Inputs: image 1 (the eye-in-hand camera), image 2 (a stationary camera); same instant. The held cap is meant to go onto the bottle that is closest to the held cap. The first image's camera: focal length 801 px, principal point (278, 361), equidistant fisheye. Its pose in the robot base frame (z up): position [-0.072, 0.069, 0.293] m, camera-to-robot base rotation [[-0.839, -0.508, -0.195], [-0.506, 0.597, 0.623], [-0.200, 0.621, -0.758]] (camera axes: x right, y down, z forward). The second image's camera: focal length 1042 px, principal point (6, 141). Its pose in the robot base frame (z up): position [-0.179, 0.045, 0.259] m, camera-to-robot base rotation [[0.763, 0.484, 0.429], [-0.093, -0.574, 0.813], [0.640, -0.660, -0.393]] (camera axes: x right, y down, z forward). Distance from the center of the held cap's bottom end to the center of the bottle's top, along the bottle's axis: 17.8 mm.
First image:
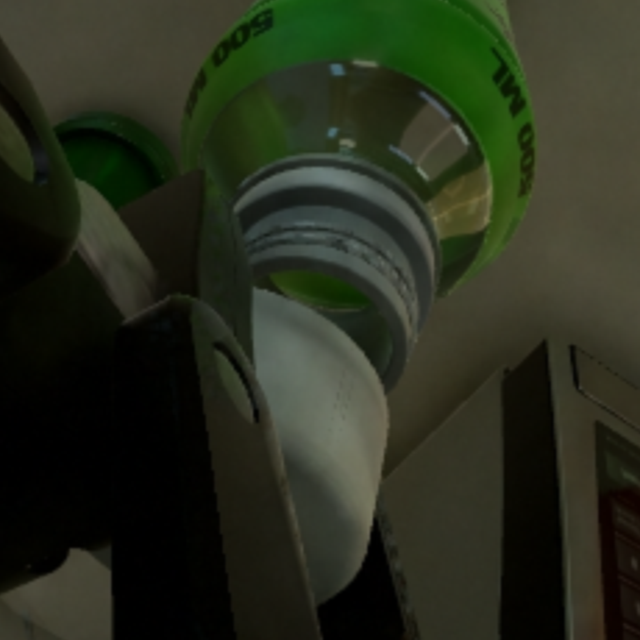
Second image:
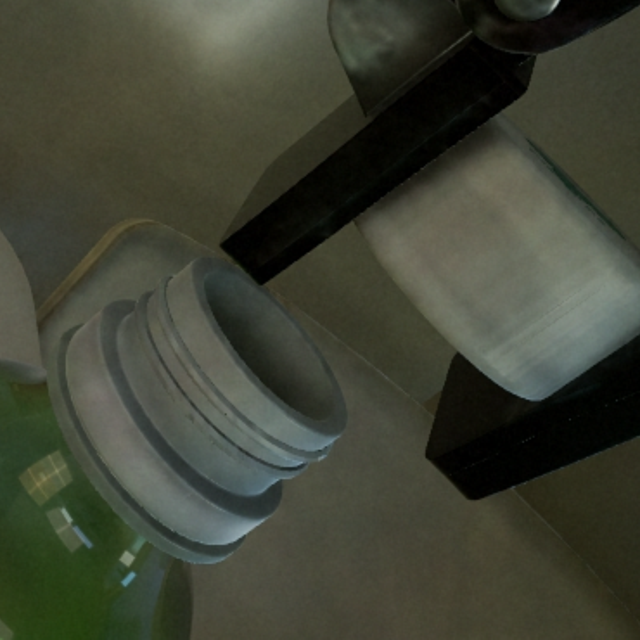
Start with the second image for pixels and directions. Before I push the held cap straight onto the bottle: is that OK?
Not yet. Shift the held cap 6.4 mm up in the image and 2.3 mm toward the camera. Then push it straight on.
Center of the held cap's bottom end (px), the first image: (243, 400)
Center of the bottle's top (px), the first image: (306, 344)
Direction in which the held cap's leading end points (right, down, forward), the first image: [0.21, -0.63, 0.75]
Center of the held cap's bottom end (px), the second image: (436, 288)
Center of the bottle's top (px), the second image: (271, 340)
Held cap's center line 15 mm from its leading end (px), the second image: (552, 200)
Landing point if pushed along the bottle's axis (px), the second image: (313, 381)
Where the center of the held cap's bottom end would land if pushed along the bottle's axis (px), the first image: (278, 301)
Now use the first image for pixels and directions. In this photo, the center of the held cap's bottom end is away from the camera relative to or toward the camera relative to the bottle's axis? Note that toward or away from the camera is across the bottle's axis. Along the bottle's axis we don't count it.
Toward
